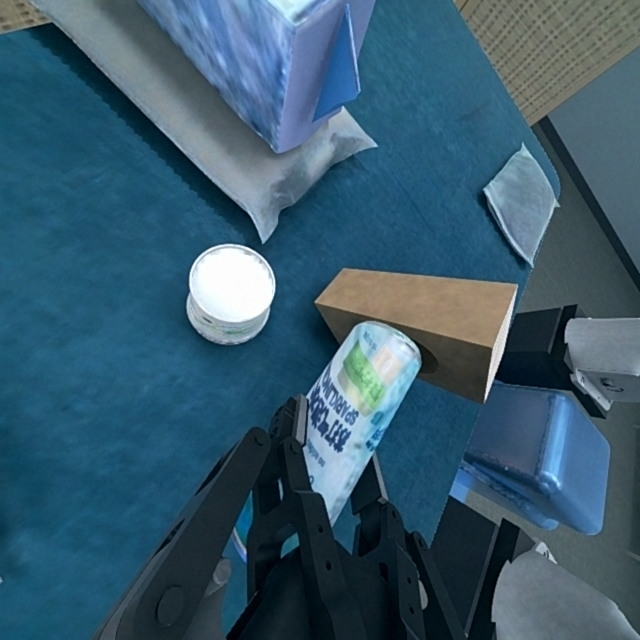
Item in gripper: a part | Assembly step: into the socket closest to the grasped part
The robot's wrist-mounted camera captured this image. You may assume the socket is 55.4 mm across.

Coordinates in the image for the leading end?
(389, 340)
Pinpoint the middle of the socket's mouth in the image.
(405, 353)
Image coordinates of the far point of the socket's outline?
(397, 363)
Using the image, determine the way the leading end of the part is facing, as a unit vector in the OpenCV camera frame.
[0.58, -0.77, 0.28]
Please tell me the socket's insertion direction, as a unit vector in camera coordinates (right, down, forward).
[0.59, -0.72, 0.37]
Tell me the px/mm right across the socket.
1.2
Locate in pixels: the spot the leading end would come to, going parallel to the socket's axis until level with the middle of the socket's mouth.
(396, 329)
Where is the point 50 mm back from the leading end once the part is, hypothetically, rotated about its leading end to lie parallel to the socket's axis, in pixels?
(354, 395)
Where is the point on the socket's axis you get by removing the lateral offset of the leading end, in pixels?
(399, 364)
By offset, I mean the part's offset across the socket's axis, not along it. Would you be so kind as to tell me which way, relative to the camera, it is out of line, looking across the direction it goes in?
Toward the camera
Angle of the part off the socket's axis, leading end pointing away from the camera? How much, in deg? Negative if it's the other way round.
-6
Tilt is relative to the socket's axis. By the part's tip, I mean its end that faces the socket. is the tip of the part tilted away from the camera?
no
